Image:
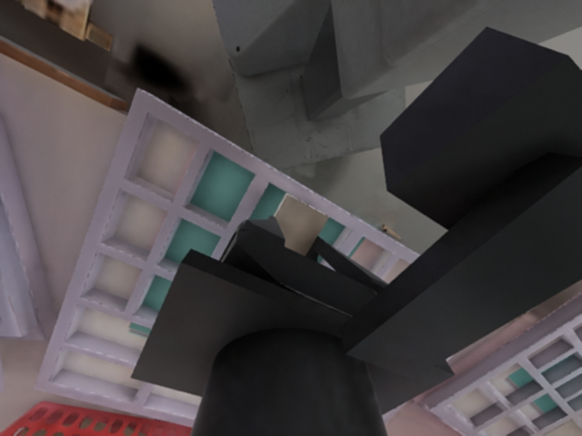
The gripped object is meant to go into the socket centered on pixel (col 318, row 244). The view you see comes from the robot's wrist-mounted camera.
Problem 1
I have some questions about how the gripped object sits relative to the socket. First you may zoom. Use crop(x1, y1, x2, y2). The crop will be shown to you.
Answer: crop(180, 110, 380, 310)
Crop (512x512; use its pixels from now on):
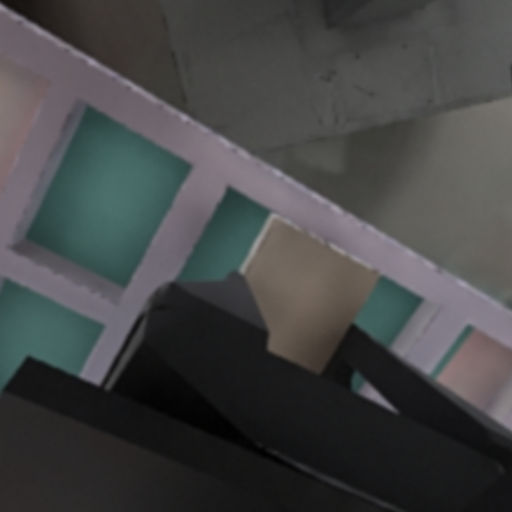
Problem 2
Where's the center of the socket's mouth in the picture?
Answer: [354, 343]
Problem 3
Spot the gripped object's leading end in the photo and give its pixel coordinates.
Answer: [282, 311]
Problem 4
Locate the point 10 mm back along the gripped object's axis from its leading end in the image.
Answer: [287, 321]
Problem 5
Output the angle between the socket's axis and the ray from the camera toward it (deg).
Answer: 29°
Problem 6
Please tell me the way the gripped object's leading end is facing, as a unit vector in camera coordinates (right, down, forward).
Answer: [-0.14, -0.24, 0.96]
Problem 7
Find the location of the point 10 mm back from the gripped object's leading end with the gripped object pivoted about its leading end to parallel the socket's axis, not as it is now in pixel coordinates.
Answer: [285, 323]
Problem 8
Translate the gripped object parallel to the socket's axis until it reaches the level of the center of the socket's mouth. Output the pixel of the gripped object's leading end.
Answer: [278, 288]
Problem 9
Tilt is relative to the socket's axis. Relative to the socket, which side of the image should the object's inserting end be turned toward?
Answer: Right
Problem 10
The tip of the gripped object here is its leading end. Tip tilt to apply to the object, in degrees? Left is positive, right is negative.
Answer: -5°
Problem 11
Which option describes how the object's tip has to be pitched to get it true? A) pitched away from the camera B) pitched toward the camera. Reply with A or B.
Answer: B
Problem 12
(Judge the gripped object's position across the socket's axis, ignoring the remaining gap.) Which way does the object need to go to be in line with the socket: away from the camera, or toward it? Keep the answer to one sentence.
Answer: It needs to go away from the camera.
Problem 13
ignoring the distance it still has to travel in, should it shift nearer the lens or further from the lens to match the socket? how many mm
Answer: further from the lens, 31.1 mm
